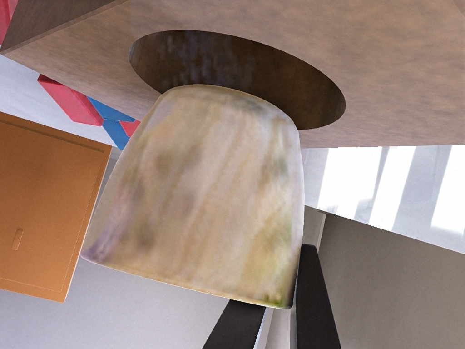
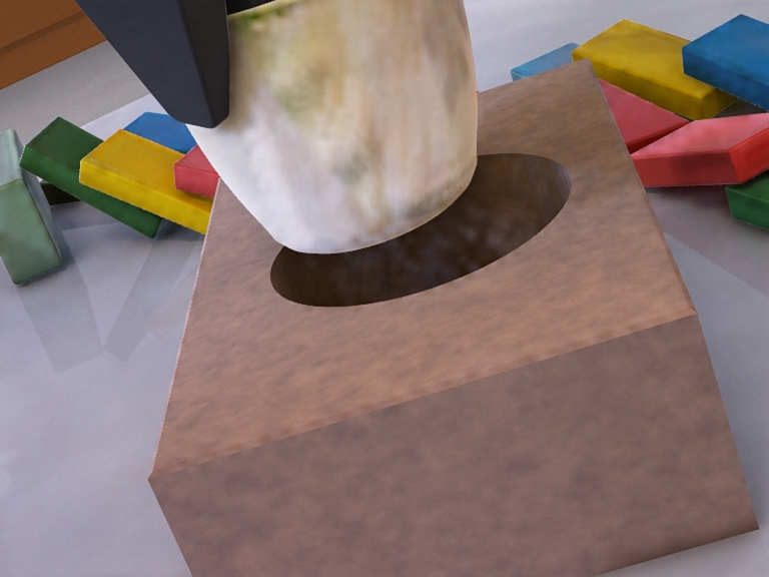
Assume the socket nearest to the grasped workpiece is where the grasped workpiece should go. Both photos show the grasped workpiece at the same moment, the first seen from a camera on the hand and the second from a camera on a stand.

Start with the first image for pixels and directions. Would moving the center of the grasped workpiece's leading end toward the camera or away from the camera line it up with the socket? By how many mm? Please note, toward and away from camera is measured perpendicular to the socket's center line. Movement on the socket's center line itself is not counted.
toward, 10.5 mm
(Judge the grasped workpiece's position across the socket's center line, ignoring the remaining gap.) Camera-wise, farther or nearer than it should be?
Farther
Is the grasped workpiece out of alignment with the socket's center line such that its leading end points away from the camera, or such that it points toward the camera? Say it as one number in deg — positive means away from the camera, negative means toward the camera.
-0.9
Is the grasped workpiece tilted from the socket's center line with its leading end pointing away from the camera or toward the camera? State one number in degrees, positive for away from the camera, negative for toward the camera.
-0.9
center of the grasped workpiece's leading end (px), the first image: [231, 108]
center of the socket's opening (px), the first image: [235, 89]
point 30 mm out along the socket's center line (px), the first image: [207, 197]
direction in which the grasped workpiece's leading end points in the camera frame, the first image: [0.24, -0.95, 0.19]
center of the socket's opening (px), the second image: [418, 225]
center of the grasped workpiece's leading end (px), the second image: [379, 211]
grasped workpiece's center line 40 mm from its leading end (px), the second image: [305, 16]
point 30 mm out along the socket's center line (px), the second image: [365, 77]
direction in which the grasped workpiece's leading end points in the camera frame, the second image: [0.33, 0.86, 0.38]
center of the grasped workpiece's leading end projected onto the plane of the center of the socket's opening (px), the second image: [383, 220]
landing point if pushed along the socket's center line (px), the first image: [232, 102]
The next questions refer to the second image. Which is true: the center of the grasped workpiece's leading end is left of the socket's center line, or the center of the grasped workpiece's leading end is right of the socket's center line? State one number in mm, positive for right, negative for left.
-5.9
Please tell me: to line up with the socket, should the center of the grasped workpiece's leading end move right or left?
right
